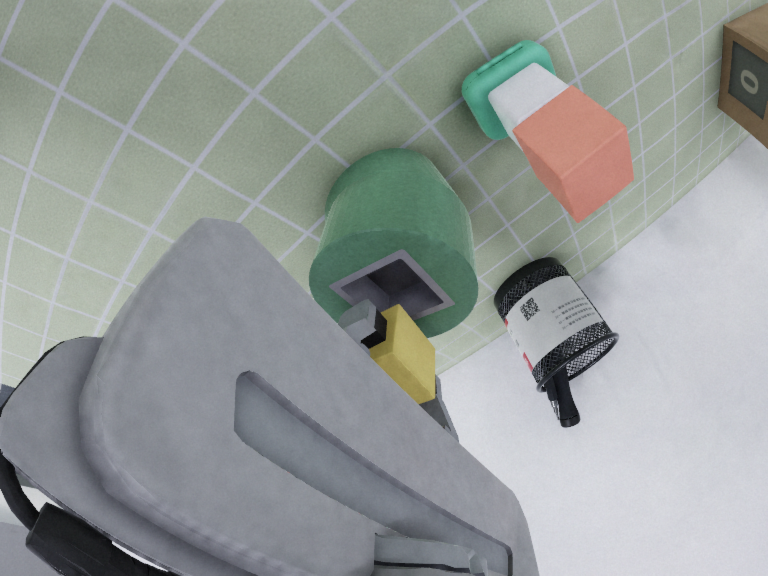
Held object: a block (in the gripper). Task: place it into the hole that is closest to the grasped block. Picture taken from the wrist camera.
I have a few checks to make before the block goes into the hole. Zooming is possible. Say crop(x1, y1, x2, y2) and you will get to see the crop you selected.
crop(310, 210, 490, 390)
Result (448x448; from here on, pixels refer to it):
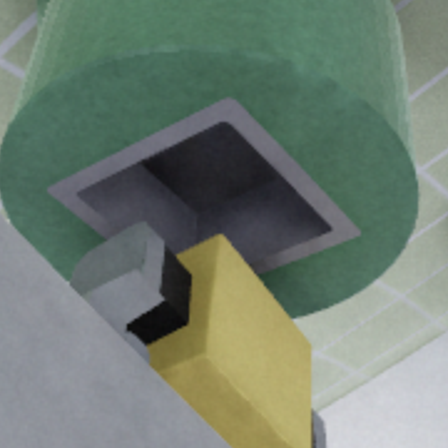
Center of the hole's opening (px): (205, 212)
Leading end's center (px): (197, 322)
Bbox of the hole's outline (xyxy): [73, 118, 335, 287]
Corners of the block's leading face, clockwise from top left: (81, 298), (221, 229), (314, 344), (177, 399)
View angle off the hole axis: 50 degrees
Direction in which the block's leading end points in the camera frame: [0.13, -0.56, 0.82]
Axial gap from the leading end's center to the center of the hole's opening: 9 mm
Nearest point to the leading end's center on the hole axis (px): (201, 248)
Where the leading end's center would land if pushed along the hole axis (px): (201, 288)
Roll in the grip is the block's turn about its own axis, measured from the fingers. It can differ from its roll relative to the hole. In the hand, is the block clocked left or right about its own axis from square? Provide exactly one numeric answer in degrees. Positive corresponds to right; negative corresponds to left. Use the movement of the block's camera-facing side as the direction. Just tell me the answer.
1
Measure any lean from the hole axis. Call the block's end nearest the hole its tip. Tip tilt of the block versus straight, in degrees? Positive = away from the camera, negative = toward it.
+14°
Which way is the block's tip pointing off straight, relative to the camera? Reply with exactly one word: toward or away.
away
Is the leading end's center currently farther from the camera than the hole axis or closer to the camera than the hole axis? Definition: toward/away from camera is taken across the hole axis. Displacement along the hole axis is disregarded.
Farther
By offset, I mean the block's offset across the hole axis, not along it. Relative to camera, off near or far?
Far
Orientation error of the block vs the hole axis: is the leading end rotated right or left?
Right
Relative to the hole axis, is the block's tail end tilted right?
No
